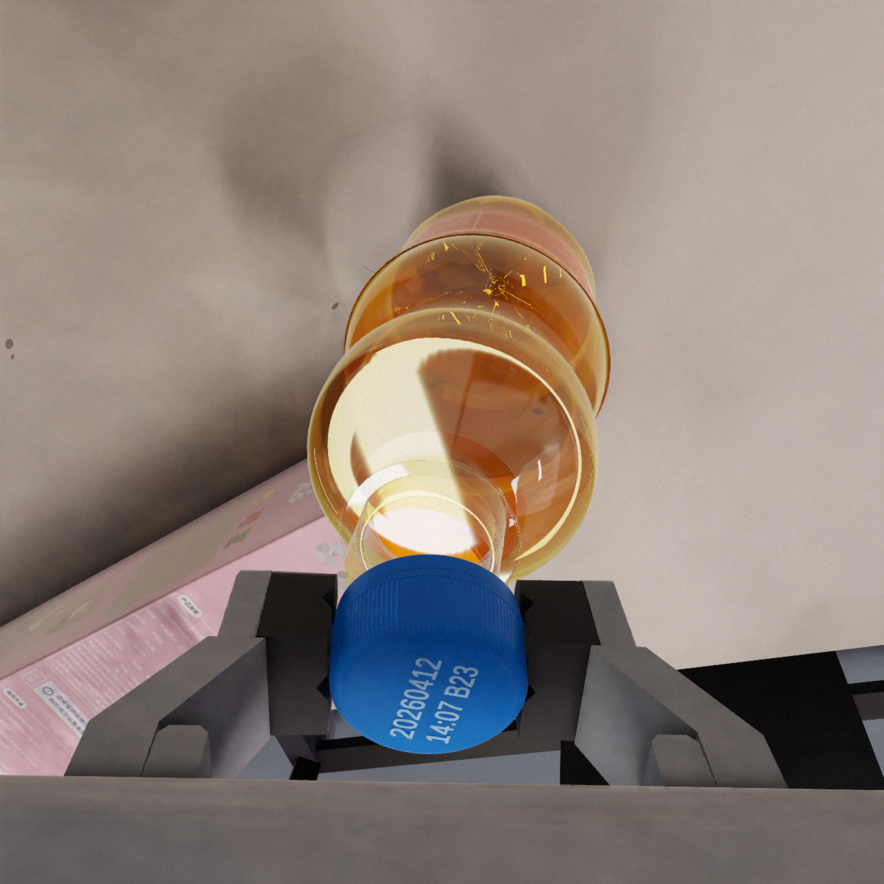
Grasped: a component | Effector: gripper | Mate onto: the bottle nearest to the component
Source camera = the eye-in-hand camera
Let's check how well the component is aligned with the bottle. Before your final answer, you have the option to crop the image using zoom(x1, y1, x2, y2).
zoom(270, 480, 580, 790)
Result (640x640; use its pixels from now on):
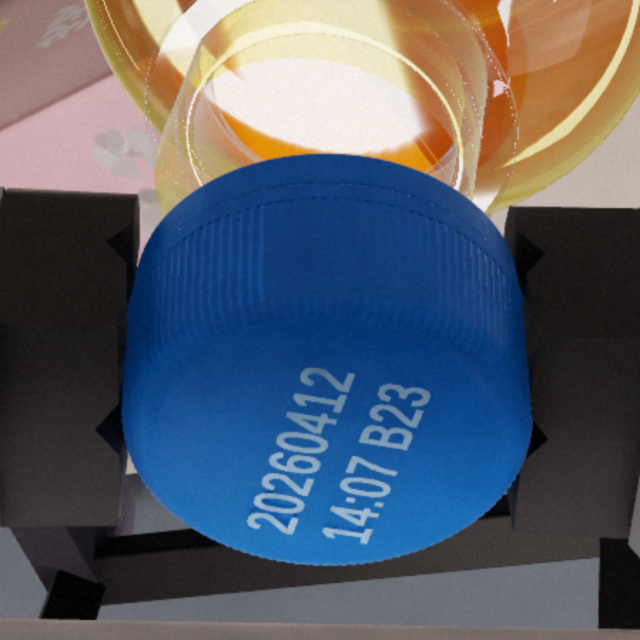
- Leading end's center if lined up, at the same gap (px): [286, 290]

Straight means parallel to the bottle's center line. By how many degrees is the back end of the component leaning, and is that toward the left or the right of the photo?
9°, toward the right.

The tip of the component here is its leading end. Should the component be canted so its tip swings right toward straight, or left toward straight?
Right
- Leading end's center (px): [327, 292]
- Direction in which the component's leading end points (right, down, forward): [-0.01, -0.56, 0.83]
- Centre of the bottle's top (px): [322, 149]
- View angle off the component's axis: 46°

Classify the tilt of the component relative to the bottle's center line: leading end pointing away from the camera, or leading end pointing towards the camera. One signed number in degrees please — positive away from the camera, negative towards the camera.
-4

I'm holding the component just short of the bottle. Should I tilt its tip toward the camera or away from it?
Away from the camera.

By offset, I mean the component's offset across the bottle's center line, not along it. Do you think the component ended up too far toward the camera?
Yes

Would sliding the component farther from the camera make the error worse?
No
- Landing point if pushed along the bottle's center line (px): [359, 151]
